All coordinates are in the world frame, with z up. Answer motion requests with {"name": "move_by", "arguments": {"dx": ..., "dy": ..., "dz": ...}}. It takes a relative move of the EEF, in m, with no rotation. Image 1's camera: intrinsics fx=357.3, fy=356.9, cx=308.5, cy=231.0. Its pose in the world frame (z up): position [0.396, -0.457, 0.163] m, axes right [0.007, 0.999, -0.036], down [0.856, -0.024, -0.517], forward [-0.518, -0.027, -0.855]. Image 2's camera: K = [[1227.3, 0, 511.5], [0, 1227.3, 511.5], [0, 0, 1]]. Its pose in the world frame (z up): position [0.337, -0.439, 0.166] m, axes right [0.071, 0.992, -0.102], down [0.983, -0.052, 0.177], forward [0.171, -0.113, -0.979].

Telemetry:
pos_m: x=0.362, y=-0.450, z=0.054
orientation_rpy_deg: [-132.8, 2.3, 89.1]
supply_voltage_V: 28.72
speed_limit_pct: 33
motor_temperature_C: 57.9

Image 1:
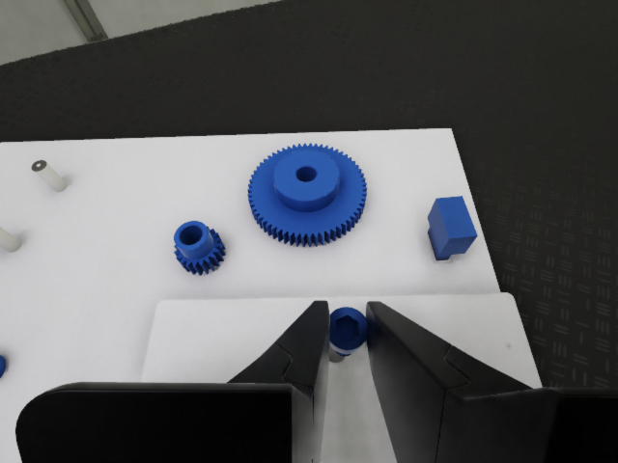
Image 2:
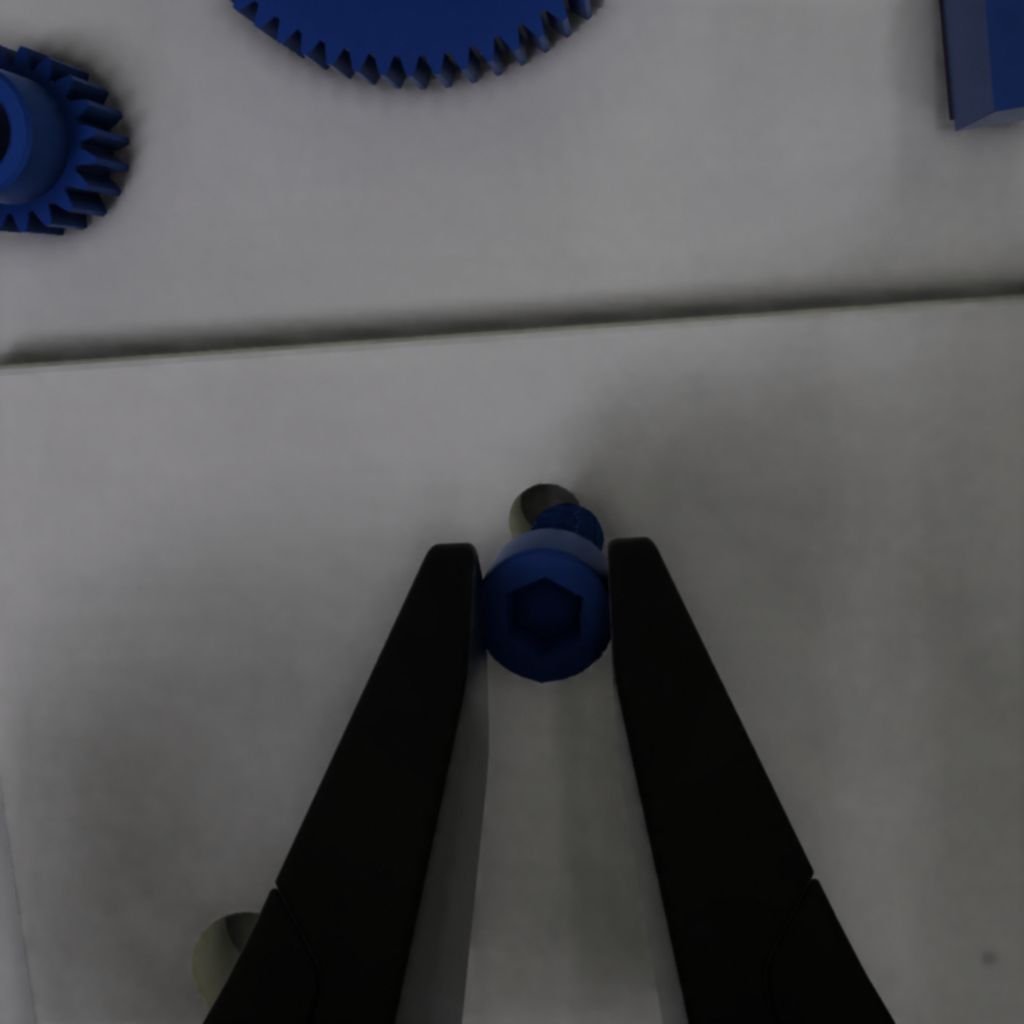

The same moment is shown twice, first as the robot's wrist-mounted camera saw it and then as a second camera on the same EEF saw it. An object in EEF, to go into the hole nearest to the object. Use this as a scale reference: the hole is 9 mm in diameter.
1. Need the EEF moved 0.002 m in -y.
{"name": "move_by", "arguments": {"dx": 0.000, "dy": -0.002, "dz": 0.000}}

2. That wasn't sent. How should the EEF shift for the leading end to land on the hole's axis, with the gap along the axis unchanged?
{"name": "move_by", "arguments": {"dx": 0.000, "dy": -0.003, "dz": 0.000}}
